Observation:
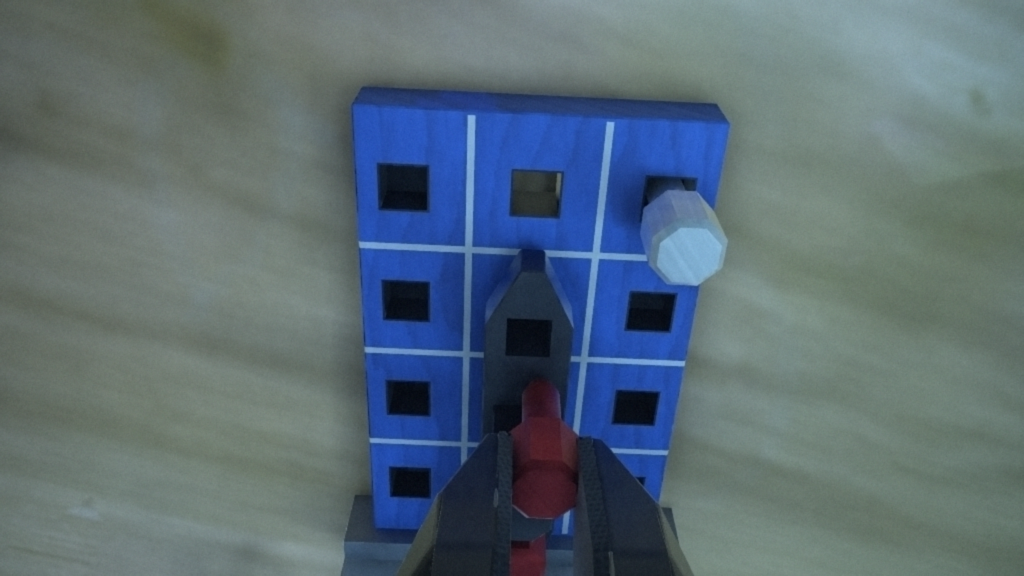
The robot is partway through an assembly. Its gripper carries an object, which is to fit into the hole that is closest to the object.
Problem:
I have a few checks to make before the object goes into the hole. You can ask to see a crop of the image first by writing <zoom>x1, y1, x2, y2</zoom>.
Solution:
<zoom>410, 256, 730, 576</zoom>
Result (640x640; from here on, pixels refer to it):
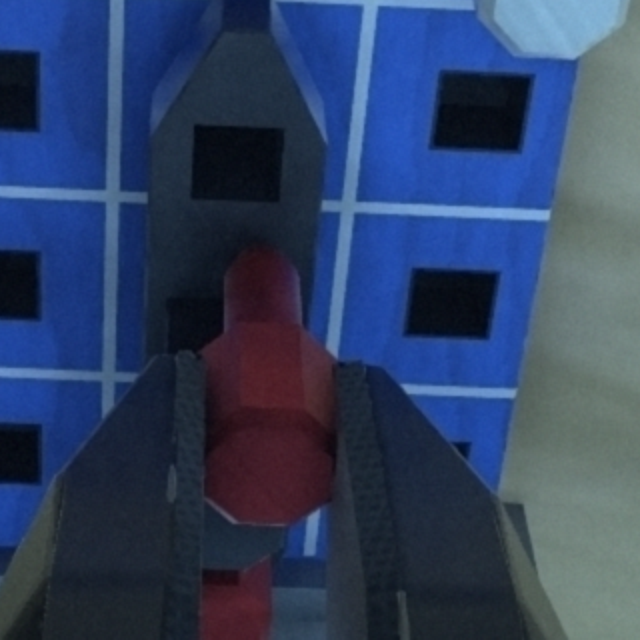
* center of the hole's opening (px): (237,164)
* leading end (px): (260,262)
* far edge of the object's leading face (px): (261,287)
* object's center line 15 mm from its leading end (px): (264,371)
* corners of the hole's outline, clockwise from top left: (193,123), (285,127), (279,203), (189,199)
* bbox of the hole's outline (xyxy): [189, 123, 285, 203]
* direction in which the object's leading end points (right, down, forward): [0.01, -0.46, 0.89]
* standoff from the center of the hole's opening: 0.15 cm
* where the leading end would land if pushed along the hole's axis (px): (260,252)
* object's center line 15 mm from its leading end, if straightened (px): (264,380)

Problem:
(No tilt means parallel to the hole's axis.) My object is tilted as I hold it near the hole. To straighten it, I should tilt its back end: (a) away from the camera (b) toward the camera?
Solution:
a

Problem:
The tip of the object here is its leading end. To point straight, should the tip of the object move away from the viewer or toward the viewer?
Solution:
toward

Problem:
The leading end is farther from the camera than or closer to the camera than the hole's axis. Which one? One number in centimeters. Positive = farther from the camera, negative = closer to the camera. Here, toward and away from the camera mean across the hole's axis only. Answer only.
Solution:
0.93

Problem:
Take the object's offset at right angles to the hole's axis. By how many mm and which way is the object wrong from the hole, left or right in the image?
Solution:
1.8 mm right

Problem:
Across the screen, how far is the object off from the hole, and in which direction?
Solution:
1.8 mm to the right

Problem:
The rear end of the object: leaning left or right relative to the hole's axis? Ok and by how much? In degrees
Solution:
0.1 degrees right
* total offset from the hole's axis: 0.95 cm
